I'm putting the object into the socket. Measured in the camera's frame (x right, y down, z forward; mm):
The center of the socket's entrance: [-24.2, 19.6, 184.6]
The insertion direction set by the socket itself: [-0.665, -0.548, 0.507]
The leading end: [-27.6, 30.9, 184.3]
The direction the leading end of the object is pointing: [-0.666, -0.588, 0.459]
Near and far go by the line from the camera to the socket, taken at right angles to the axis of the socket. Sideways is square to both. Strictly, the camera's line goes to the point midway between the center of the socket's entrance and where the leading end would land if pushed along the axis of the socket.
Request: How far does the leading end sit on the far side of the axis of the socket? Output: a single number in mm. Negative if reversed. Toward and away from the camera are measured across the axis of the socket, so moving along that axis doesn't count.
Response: 4.4
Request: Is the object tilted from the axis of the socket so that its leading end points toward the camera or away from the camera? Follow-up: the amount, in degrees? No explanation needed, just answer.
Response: 3.4 degrees toward
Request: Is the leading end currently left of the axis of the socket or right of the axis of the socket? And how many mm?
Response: 10.1 mm left
